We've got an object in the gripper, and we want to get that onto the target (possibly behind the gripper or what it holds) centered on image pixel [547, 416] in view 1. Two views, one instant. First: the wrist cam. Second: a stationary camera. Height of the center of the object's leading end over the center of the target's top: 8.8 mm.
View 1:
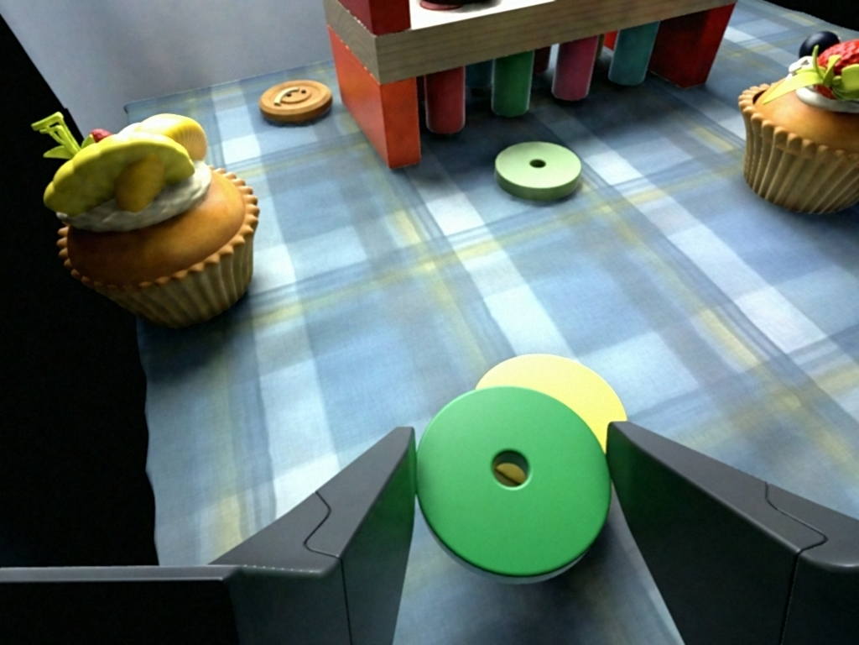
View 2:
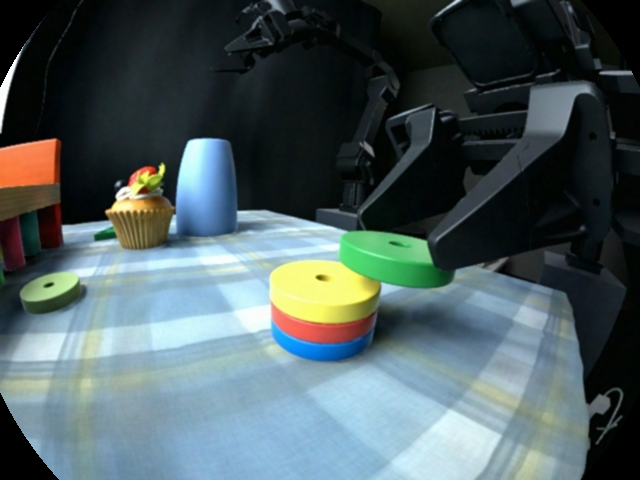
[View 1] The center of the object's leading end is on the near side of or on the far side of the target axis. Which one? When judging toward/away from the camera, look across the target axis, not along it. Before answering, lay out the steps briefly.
View 1: leading end at [508, 481], target at [547, 416]
View 2: leading end at [396, 265], target at [326, 277]
Let g be the gap along the axis, d the offset away from view 1's camera, and s the offset to the right in view 1
s ≈ -5.6 mm
In view 1 it looks -17.0 mm out along the axis: 0.52 g + 0.85 d + 0.03 s = -17.0
In view 2 it looks 6.1 mm out along the axis: 0.93 g + 0.37 s = 6.1
Solving: g = 8.8 mm, d = -25.2 mm
Answer: near side

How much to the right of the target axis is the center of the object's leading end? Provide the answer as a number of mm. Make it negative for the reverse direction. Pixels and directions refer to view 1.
-5.6

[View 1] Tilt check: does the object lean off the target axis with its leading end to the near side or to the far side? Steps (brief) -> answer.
Leading end at [508, 481]
10 mm back along its center line: [511, 464]
If it were straight, that would be at [511, 462]
The difference has a component of 2.1 px to the near side
At about 4.28 px/mm, that's 2.1 / 4.28 = 0.5 mm
Its back end leans asin(0.5 / 10) = 3° that way, so its leading end points to the far side
Answer: far side
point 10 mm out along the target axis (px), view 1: [552, 396]
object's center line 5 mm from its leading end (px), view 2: [399, 251]
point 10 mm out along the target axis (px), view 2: [328, 252]
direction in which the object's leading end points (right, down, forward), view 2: [-0.11, 0.97, 0.22]
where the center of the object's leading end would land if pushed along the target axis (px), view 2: [392, 287]
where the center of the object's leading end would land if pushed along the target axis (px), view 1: [505, 495]

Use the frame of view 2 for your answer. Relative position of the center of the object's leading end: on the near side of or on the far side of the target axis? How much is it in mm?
near side, 2.1 mm

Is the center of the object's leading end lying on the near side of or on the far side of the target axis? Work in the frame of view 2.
near side
